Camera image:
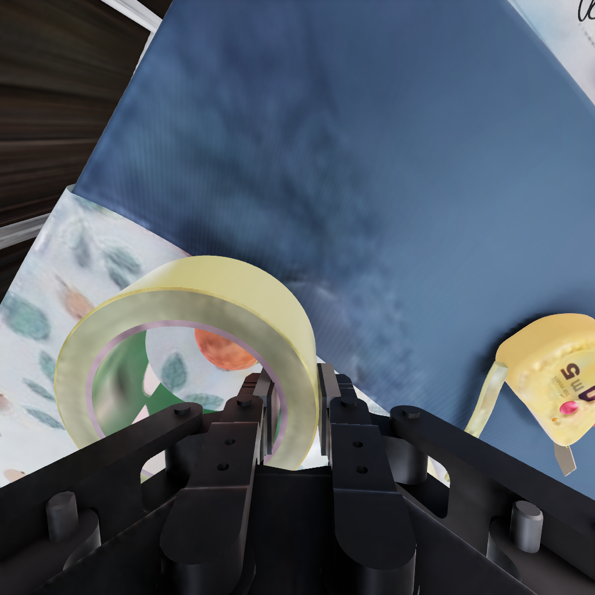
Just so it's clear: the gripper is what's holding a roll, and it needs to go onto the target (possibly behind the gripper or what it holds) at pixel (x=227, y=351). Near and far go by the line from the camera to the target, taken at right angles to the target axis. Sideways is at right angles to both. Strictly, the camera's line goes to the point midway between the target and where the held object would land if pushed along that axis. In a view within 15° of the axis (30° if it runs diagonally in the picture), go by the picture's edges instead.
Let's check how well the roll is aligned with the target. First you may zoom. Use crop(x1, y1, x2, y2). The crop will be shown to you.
crop(40, 180, 390, 530)
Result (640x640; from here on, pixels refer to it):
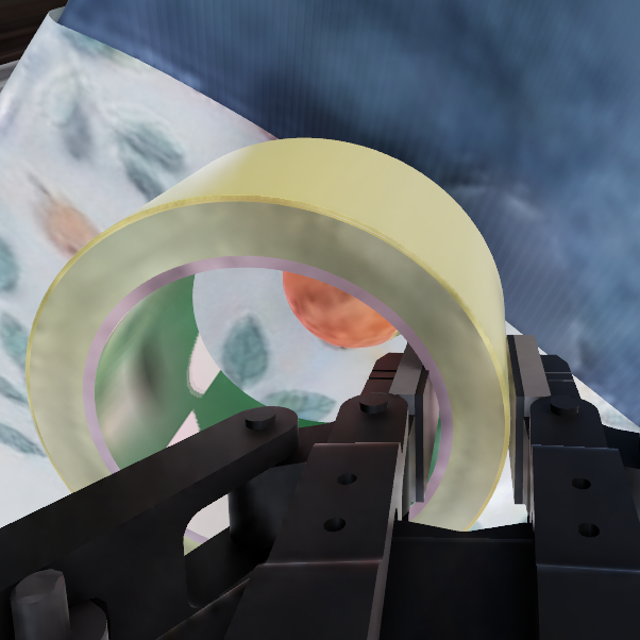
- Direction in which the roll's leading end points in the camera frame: [0.02, -0.34, 0.94]
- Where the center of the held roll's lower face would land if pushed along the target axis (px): [328, 302]

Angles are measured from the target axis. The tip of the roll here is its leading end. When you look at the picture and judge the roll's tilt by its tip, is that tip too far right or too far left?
The tip is too far right.

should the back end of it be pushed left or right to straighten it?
right

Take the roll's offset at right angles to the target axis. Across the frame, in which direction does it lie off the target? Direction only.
left

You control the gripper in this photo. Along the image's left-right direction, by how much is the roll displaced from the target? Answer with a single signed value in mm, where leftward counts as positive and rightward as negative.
+5.3 mm
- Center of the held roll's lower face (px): [322, 315]

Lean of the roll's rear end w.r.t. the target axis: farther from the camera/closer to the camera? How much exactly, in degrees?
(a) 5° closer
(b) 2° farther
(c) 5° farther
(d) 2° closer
a

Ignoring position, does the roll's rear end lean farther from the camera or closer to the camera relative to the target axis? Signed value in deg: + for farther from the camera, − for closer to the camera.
-5
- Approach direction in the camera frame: [0.03, -0.43, 0.90]
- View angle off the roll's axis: 33°

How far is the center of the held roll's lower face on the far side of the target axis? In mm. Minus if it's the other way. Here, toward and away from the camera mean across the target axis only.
-1.9

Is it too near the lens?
Yes
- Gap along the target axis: 6.5 mm
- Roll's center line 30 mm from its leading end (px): [292, 377]
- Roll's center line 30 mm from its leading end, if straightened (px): [292, 386]
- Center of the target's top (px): [343, 314]
